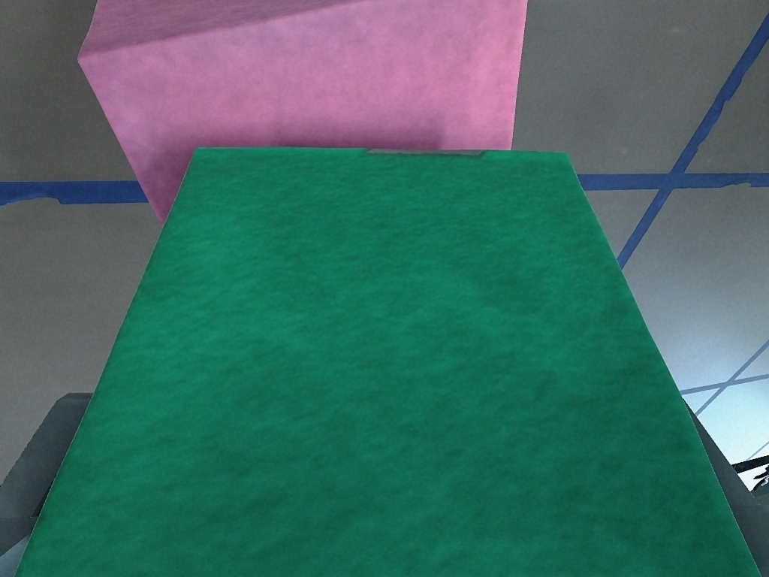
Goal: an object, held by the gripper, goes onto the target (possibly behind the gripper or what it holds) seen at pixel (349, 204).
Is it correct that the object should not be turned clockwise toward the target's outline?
Yes

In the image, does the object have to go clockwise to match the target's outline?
No.

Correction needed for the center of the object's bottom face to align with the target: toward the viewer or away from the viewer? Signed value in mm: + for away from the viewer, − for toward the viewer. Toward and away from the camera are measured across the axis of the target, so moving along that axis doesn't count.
-7.9

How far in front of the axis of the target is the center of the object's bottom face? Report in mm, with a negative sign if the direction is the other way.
-7.9

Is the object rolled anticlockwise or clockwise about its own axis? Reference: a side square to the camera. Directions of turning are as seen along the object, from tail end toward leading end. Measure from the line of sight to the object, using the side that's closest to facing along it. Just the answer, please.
Clockwise

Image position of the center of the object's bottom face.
(379, 294)

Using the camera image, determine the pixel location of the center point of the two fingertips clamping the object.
(376, 418)

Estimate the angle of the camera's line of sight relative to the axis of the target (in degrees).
38

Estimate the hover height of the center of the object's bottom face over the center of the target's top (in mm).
13.7

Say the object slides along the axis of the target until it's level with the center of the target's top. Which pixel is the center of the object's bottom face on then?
(357, 240)

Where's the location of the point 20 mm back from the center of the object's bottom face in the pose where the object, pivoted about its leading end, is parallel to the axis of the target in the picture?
(422, 398)
